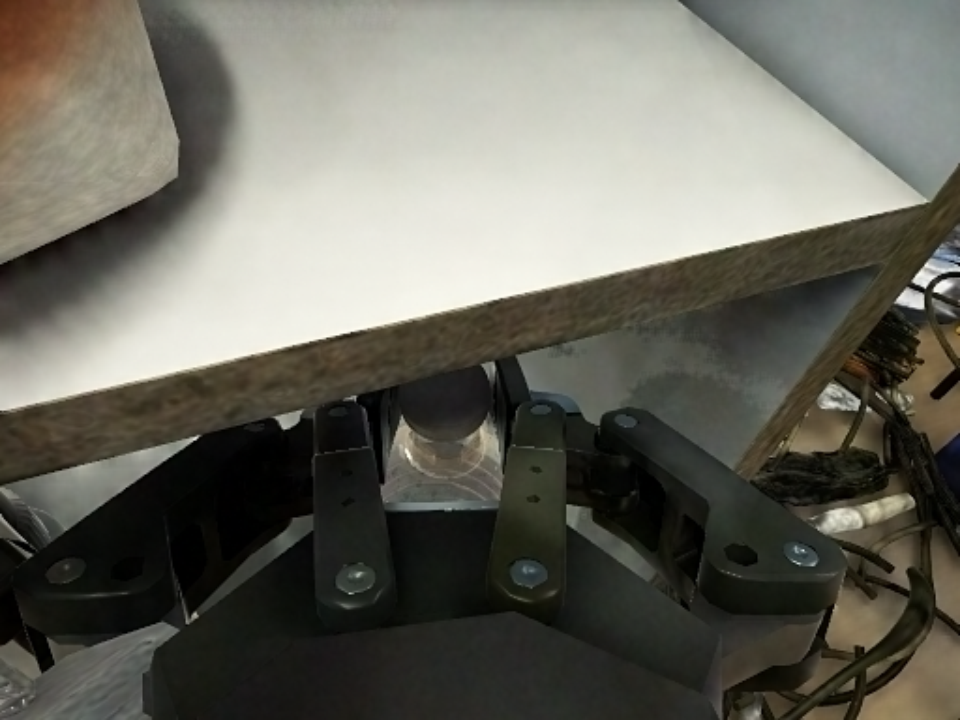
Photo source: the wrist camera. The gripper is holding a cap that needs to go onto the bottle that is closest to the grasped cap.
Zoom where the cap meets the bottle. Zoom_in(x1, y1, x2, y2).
zoom_in(340, 270, 530, 460)
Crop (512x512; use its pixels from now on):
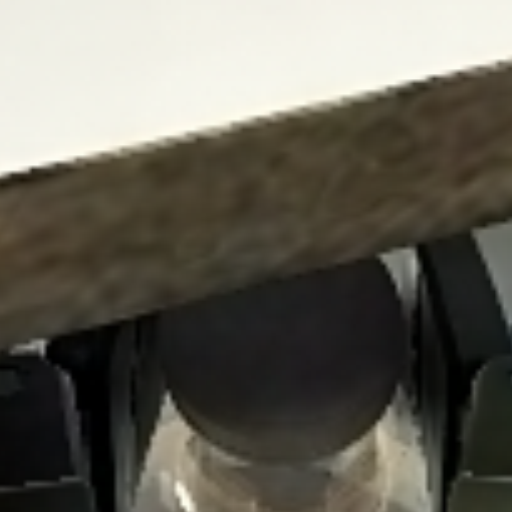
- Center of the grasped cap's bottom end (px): [282, 352]
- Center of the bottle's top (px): [287, 423]
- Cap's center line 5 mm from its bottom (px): [282, 334]
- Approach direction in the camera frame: [-0.09, 0.64, 0.77]
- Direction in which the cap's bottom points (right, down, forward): [-0.03, 0.43, 0.90]
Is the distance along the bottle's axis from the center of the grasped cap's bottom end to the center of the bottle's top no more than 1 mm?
No
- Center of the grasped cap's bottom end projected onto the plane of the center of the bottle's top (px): [278, 403]
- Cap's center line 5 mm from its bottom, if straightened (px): [285, 324]
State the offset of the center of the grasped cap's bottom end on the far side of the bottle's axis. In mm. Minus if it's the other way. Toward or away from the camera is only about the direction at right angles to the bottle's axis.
+2.6
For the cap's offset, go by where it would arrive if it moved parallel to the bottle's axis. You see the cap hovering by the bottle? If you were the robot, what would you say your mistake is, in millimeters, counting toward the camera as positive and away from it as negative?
-2.6 mm
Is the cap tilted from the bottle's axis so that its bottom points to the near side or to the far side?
Far side
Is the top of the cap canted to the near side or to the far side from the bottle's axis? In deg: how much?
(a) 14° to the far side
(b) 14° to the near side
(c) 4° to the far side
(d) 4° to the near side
b
